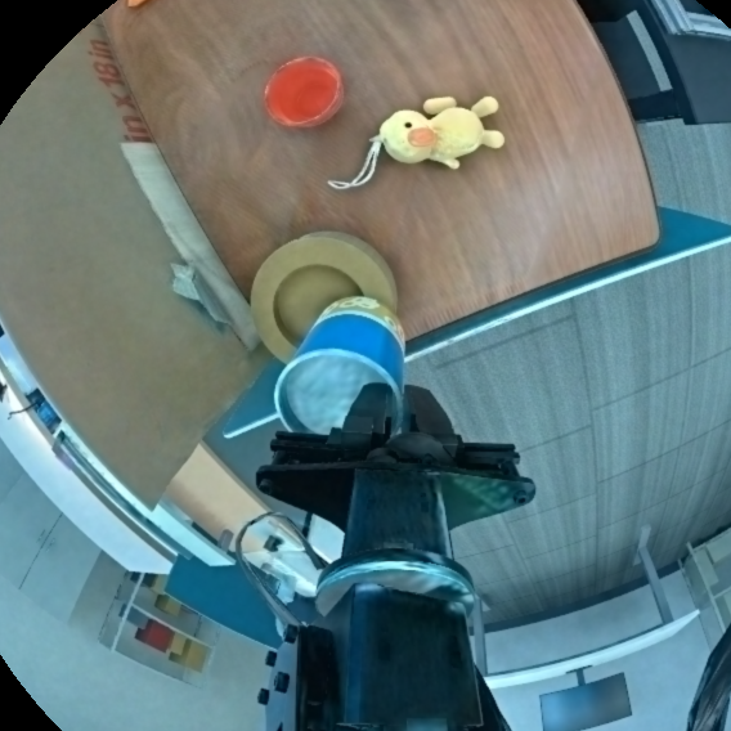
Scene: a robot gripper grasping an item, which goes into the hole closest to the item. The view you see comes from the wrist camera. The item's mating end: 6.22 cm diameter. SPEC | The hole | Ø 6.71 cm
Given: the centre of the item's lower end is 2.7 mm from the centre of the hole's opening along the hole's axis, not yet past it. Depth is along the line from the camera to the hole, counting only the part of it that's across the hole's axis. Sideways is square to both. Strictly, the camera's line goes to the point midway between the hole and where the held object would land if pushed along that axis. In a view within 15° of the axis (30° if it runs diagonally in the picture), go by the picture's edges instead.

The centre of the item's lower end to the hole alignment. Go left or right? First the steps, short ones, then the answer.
Leading end at [359, 339], hole at [318, 312]
Gap along the axis ≈ 2.7 mm
Pushed straight in, it lands at [359, 338]
Its miss has a component of 48.2 px right
Scale that way ≈ 1.46 px/mm
Offset = 48.2 / 1.46 = 33.0 mm
So: left
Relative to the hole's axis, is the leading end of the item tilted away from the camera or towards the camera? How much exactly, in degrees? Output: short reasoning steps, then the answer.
Leading end at [359, 339]
50 mm back along its center line: [346, 378]
If it were straight, that would be at [346, 379]
The difference has a component of 0.6 px towards the camera
At about 1.51 px/mm, that's 0.6 / 1.51 = 0.4 mm
Its back end leans asin(0.4 / 50) = 0° that way
So: 0°
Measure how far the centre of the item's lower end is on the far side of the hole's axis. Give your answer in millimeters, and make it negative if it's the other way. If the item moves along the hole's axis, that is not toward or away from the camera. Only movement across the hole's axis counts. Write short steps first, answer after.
Leading end at [359, 339], hole at [318, 312]
Gap along the axis ≈ 2.7 mm
Pushed straight in, it lands at [359, 338]
Its miss has a component of 4.2 px away from the camera
Scale that way ≈ 1.32 px/mm
Offset = 4.2 / 1.32 = 3.2 mm
So: 3.2
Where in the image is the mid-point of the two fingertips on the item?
[397, 405]
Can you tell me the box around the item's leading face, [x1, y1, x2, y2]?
[315, 296, 404, 378]
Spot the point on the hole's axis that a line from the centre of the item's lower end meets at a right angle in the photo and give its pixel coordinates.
[317, 314]
